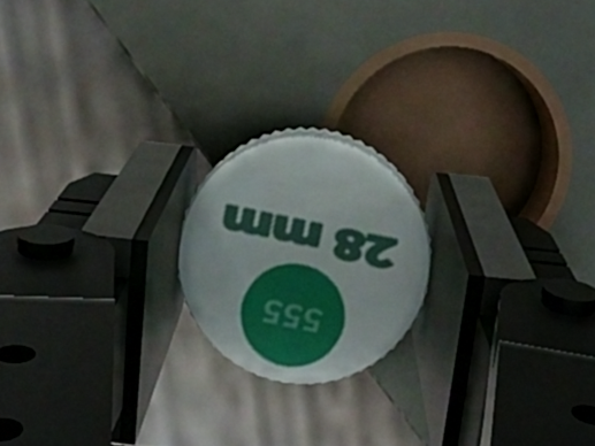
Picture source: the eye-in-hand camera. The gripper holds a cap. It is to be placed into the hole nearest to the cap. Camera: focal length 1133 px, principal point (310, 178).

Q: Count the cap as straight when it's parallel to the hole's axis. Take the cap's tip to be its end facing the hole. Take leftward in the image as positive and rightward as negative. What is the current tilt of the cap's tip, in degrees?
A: -5°

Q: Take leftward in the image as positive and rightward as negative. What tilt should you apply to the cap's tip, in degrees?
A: 5°

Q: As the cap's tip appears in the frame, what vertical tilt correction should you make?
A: Tip tilted up

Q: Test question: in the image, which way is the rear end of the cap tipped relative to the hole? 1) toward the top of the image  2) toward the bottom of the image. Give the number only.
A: 1

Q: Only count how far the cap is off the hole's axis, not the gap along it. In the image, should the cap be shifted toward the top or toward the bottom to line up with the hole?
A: Toward the top

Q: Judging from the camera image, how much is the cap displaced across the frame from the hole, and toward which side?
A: 20 mm toward the left
